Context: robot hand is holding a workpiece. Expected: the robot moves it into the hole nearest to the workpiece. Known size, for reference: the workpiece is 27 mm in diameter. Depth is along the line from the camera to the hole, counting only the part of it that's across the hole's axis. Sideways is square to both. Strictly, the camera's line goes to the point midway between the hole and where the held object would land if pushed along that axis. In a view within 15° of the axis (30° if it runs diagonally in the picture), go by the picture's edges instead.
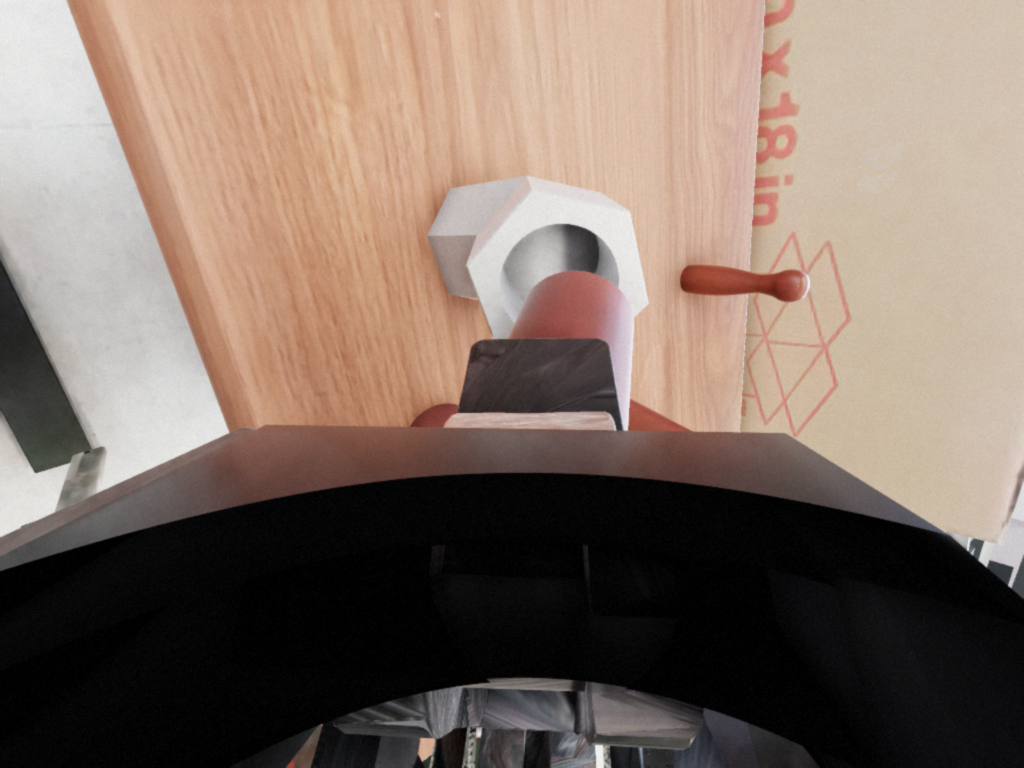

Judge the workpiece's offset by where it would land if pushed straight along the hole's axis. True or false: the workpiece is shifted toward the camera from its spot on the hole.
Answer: False

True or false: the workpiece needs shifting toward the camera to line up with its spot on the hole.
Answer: True

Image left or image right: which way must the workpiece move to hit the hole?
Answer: Image left

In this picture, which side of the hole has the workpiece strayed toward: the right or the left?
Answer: It has strayed toward the right.

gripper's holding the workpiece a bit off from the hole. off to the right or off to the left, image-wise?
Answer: to the right

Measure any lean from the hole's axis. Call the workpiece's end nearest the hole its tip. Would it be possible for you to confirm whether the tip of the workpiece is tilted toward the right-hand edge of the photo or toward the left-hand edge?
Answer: It is tilted toward the right-hand edge.

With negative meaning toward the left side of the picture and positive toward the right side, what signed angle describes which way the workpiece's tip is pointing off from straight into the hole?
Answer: +16°

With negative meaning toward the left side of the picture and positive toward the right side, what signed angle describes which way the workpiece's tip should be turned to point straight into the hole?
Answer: -16°

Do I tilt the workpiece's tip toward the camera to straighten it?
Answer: No.

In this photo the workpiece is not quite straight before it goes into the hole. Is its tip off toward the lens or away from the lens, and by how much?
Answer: Toward the lens, 6°
